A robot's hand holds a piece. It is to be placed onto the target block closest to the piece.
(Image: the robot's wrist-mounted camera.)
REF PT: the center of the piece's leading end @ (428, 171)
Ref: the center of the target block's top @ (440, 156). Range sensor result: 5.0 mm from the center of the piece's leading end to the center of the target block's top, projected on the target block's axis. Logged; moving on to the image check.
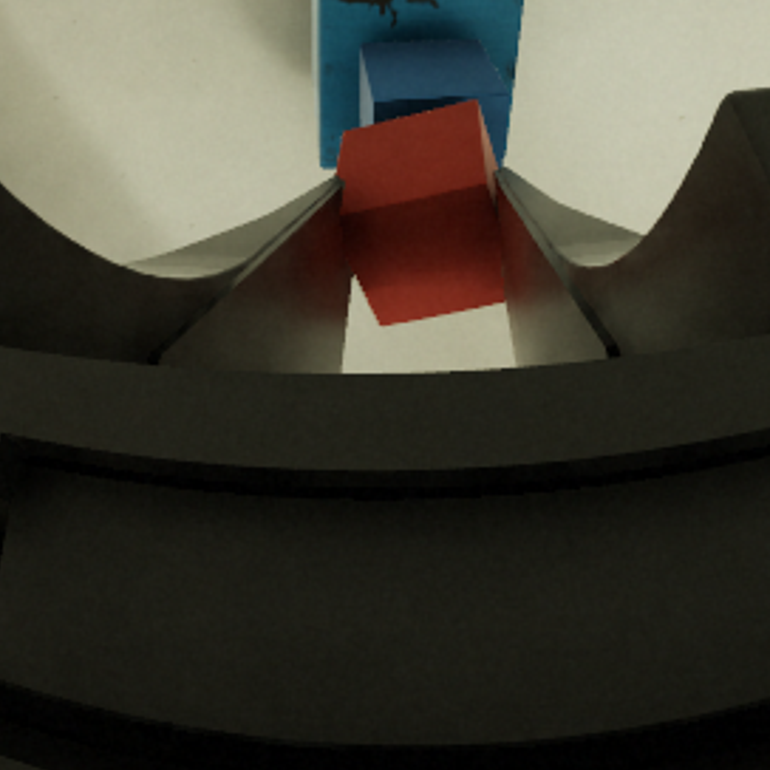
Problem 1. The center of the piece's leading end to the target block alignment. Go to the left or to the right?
right
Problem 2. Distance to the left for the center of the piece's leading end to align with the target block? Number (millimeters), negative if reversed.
-3
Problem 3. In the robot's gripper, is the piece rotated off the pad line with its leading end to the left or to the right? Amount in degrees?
0 deg
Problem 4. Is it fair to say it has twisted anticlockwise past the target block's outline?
Yes
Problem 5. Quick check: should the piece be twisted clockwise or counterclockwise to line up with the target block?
clockwise
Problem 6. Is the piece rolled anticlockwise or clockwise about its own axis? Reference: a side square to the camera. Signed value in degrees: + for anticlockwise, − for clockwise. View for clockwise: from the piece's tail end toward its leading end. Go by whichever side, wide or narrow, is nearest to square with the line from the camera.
+16
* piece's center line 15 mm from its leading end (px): (428, 215)
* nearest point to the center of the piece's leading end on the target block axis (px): (444, 169)
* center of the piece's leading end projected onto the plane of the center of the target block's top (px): (424, 158)
